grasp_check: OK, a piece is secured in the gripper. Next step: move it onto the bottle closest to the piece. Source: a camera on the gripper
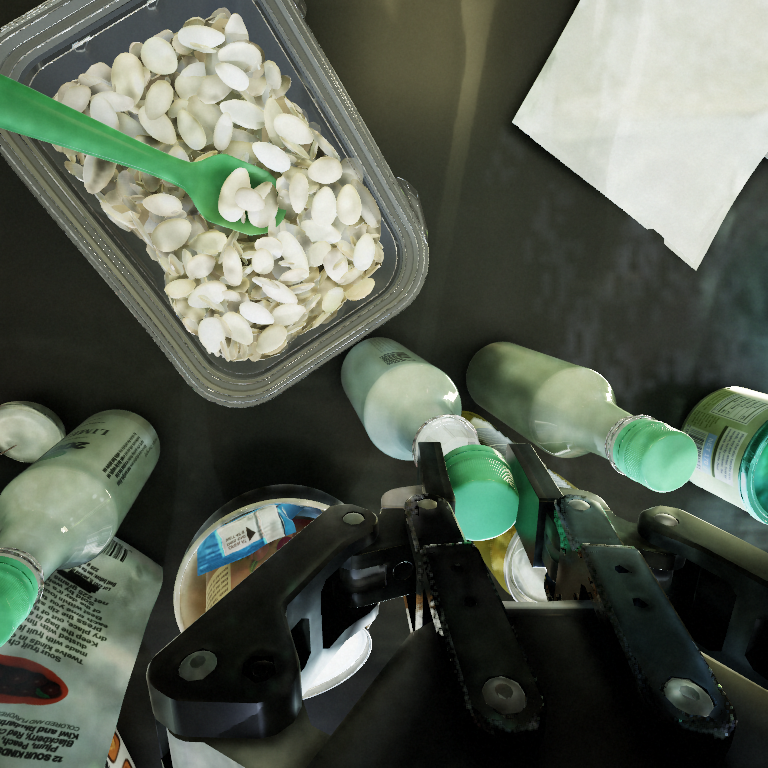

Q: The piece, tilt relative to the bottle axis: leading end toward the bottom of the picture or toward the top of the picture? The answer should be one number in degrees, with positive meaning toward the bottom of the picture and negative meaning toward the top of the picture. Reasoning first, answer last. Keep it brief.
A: Leading end at (471,475)
10 mm back along its center line: (476,494)
If it were straight, that would be at (482,487)
The difference has a component of 7.2 px toward the bottom of the picture
At about 2.93 px/mm, that's 7.2 / 2.93 = 2.5 mm
Its back end leans asin(2.5 / 10) = 14° that way, so its leading end points toward the top of the picture
Final answer: -14
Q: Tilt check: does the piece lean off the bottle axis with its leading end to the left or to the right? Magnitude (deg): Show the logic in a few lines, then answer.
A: Leading end at (471,475)
10 mm back along its center line: (476,494)
If it were straight, that would be at (482,487)
The difference has a component of 5.7 px to the left
At about 2.99 px/mm, that's 5.7 / 2.99 = 1.9 mm
Its back end leans asin(1.9 / 10) = 11° that way, so its leading end points to the right
Final answer: Right, 11°
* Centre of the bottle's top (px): (460,463)
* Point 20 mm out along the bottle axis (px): (482,487)
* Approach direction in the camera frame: [-0.20, -0.22, 0.95]
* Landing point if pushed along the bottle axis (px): (460,463)
